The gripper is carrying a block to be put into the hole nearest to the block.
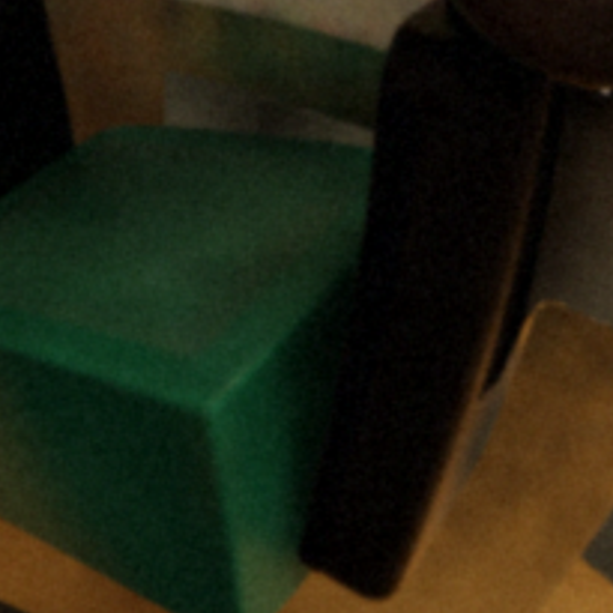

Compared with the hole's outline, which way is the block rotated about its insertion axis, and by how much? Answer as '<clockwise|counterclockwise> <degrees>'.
counterclockwise 14

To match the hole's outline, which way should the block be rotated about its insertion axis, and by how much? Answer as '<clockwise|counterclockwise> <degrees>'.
clockwise 14

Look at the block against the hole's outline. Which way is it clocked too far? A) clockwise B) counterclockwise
B

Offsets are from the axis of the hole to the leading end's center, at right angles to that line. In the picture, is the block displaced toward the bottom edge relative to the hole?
No

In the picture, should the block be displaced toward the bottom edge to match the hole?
Yes

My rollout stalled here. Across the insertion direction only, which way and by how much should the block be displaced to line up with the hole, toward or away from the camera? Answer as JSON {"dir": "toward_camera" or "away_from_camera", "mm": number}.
{"dir": "toward_camera", "mm": 1.4}

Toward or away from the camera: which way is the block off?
Away from the camera

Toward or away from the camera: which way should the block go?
Toward the camera

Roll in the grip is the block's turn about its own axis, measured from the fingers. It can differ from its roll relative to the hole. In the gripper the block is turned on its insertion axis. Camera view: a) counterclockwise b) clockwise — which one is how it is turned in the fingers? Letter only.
a

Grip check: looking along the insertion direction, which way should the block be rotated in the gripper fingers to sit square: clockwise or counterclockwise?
Clockwise
